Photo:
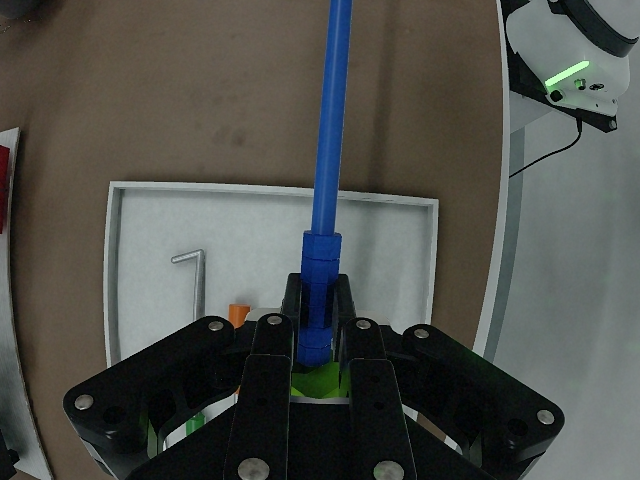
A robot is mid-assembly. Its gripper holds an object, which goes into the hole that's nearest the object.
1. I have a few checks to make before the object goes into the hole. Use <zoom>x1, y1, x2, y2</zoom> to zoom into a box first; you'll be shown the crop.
<zoom>230, 220, 380, 370</zoom>
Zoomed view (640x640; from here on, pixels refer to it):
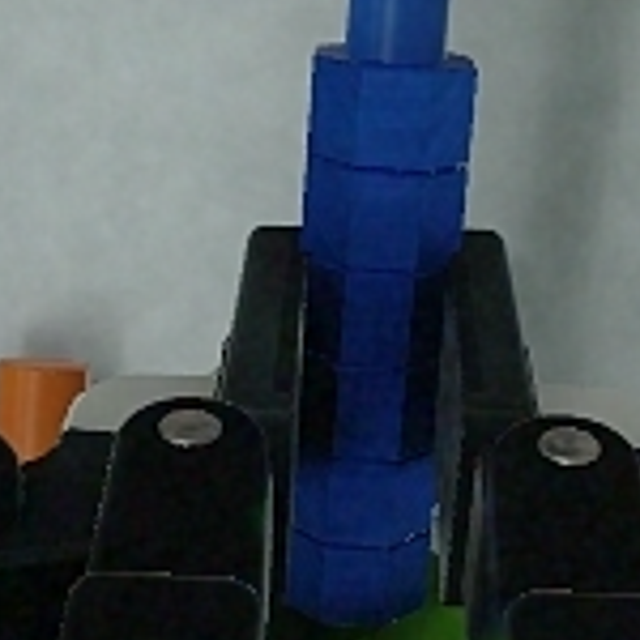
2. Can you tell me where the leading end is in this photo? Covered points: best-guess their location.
(350, 590)
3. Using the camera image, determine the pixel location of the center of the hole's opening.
(295, 604)
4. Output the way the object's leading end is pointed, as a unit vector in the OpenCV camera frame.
[-0.08, 0.98, 0.17]
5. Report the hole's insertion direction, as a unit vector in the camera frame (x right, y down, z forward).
[-0.06, 0.97, 0.24]
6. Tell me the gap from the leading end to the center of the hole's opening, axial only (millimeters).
1.3 mm
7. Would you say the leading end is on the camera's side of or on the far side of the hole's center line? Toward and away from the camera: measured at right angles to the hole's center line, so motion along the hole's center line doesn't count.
far side
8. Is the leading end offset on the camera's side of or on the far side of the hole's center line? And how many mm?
far side, 1.4 mm
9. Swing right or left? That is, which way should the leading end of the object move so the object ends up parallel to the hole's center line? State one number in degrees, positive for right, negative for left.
1
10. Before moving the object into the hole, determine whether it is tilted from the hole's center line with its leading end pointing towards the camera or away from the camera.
towards
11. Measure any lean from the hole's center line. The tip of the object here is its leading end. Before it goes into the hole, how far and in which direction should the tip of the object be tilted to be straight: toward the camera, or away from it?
4° away from the camera
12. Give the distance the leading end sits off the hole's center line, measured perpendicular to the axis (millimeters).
6.2 mm
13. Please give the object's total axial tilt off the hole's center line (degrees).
4°
